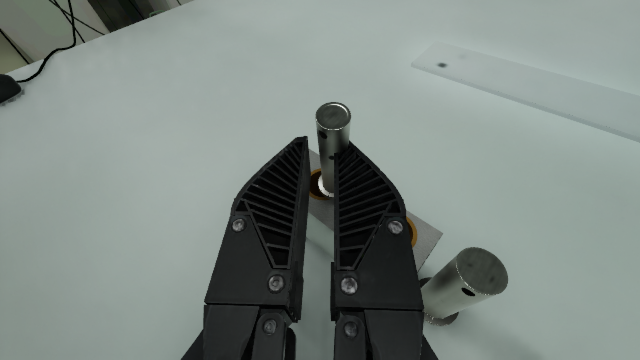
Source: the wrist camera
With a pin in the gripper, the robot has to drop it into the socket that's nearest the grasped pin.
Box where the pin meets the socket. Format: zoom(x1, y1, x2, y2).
zoom(250, 20, 440, 210)
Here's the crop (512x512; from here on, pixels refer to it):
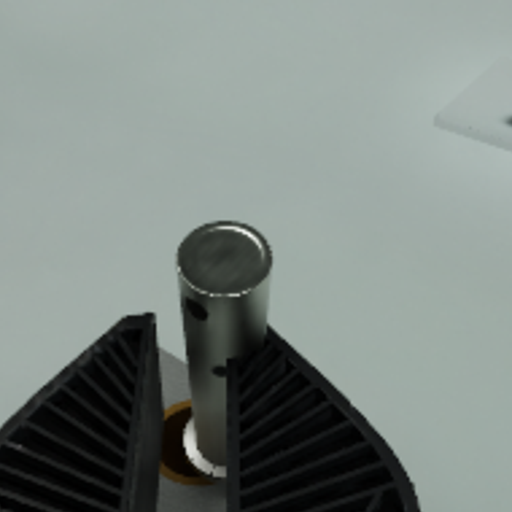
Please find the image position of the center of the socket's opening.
(199, 440)
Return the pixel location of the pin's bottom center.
(226, 443)
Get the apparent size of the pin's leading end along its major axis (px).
86
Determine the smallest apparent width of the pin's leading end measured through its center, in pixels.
78
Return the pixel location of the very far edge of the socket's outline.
(197, 405)
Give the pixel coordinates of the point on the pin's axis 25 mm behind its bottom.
(225, 390)
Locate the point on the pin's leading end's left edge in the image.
(183, 446)
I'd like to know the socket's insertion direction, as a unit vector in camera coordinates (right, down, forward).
[0.06, 0.59, 0.80]
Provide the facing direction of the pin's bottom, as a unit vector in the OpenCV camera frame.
[0.06, 0.42, 0.90]
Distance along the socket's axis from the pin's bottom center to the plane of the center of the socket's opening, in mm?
3.6 mm
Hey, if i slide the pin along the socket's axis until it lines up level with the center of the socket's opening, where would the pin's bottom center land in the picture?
(226, 452)
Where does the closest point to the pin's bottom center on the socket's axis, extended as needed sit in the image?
(198, 431)
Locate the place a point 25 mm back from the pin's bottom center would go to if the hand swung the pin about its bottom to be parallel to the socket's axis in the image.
(224, 369)
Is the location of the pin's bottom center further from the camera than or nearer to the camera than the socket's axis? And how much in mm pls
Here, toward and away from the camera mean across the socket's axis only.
3.9 mm nearer
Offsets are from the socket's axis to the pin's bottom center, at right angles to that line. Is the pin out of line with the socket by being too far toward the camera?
Yes
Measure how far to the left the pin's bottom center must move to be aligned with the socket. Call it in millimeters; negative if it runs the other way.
+6.1
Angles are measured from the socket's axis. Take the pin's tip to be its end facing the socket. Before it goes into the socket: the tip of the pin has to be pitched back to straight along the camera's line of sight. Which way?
Toward the lens
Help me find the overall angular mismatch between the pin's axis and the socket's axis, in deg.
11.4
